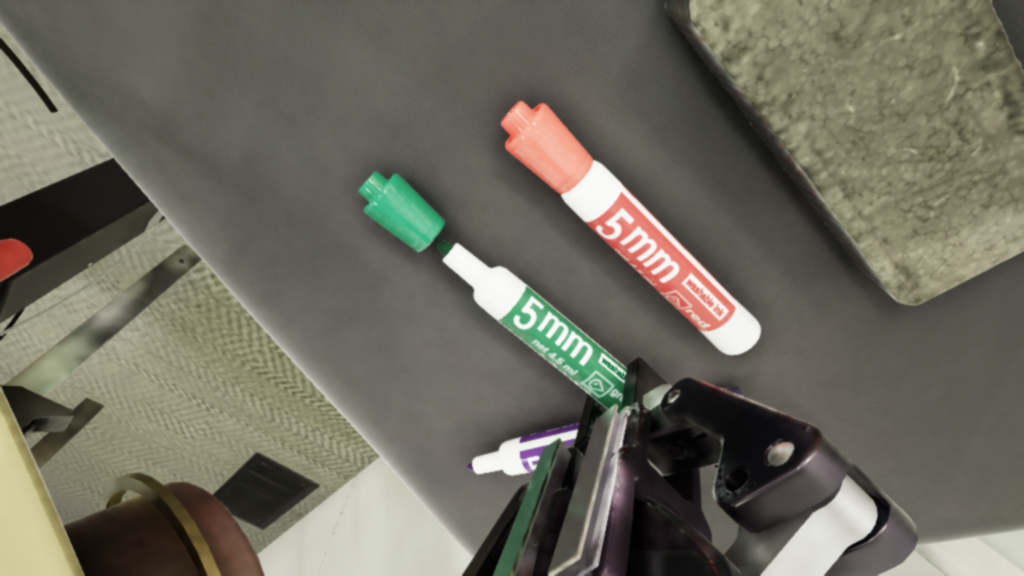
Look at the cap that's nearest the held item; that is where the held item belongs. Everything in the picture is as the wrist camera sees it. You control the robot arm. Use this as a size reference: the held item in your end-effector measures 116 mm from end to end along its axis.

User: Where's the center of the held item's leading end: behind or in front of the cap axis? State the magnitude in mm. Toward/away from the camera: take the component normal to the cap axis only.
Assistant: Hard to tell from this view: probably between 12 mm in front and 1 mm in front. A closer look or another angle would help.
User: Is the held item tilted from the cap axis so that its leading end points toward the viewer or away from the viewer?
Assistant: away
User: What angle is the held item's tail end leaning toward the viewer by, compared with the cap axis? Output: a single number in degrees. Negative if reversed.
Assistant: 9
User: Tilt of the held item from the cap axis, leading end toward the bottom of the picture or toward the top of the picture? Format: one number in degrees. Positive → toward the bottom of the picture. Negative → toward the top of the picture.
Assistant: 1
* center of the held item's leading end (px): (438, 242)
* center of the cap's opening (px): (431, 236)
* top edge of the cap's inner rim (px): (443, 222)
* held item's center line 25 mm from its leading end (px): (490, 285)
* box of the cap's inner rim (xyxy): [419, 223, 444, 250]
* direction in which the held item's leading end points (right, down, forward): [-0.76, -0.63, -0.19]
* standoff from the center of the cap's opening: 3 mm
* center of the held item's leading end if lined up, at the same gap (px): (437, 241)
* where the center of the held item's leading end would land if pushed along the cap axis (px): (432, 237)
